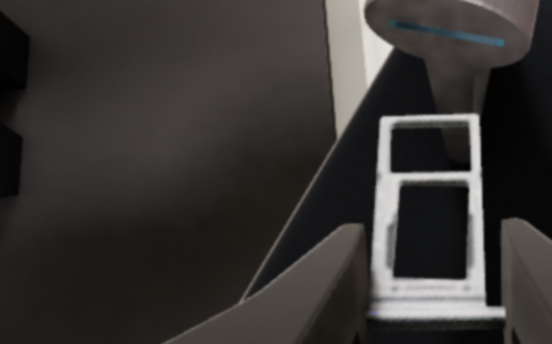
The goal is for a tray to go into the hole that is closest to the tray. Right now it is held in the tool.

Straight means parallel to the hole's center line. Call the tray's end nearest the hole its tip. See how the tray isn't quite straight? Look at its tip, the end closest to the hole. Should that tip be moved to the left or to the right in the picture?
Right
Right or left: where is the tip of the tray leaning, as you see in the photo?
left
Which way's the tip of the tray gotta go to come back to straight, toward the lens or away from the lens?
Toward
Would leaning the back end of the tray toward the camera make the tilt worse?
Yes
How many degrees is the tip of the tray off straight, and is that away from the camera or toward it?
18.2°, away from the camera
